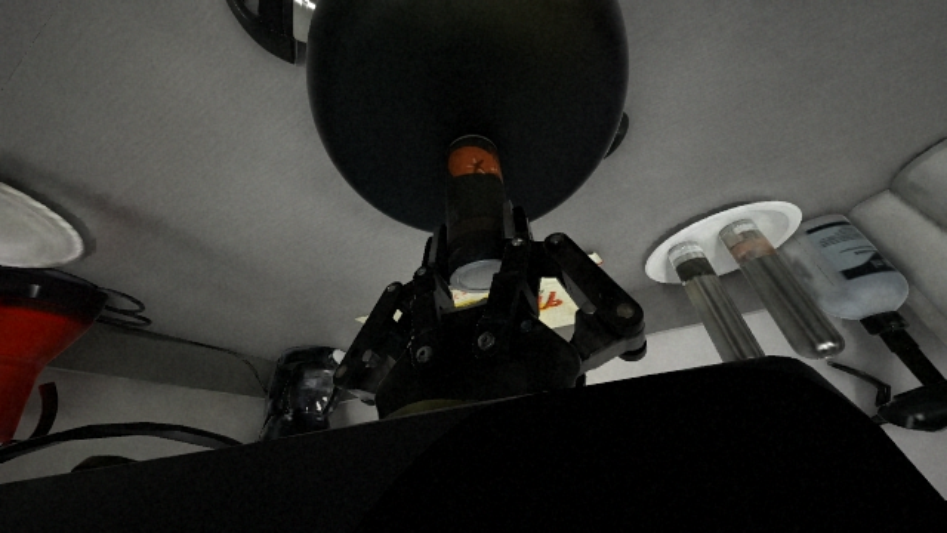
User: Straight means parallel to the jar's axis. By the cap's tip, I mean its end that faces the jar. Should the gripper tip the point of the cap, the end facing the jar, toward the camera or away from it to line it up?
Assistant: Away from it
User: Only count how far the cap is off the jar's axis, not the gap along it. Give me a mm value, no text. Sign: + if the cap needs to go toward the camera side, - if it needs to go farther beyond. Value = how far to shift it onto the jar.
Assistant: 2.3
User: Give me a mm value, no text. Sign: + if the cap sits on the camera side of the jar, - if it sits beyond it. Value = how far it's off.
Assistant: -2.3
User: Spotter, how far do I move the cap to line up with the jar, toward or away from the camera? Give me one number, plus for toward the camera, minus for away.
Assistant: +2.3 mm
